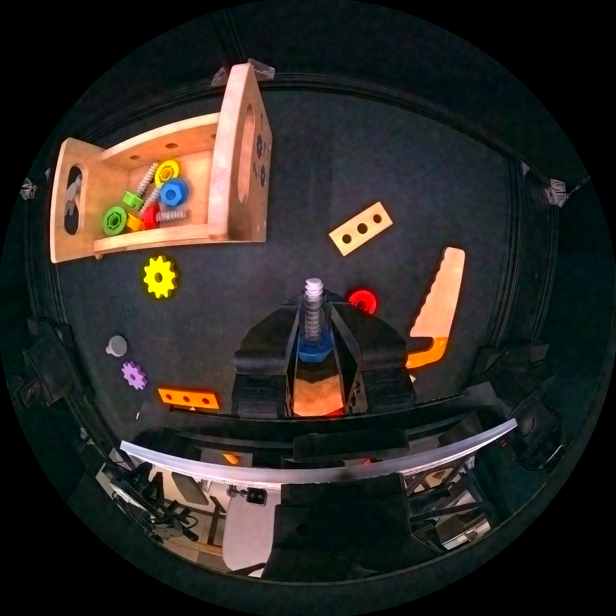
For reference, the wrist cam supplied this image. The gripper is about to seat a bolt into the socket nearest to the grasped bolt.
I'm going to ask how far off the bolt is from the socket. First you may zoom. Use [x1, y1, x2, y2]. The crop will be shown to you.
[230, 250, 390, 410]
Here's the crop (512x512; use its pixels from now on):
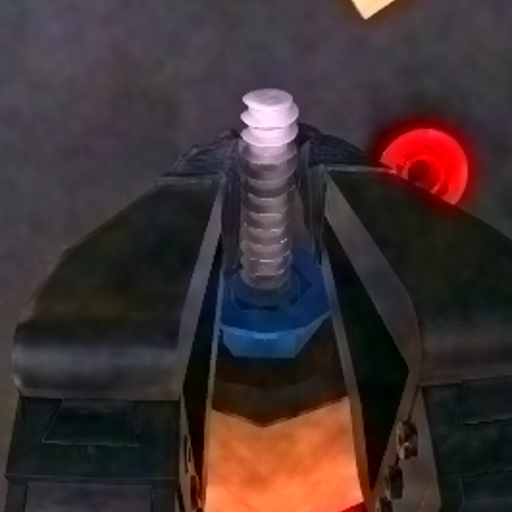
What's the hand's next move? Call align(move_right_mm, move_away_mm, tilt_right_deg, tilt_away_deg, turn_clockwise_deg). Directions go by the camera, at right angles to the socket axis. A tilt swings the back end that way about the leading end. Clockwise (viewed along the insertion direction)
align(0.0, 3.0, 0, 13, 0)
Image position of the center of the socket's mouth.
(264, 349)
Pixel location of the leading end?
(264, 324)
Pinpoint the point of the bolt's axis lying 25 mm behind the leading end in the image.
(266, 241)
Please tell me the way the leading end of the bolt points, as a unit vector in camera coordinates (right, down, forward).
[-0.01, 0.86, 0.51]
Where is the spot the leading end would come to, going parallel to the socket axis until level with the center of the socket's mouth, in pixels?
(264, 355)
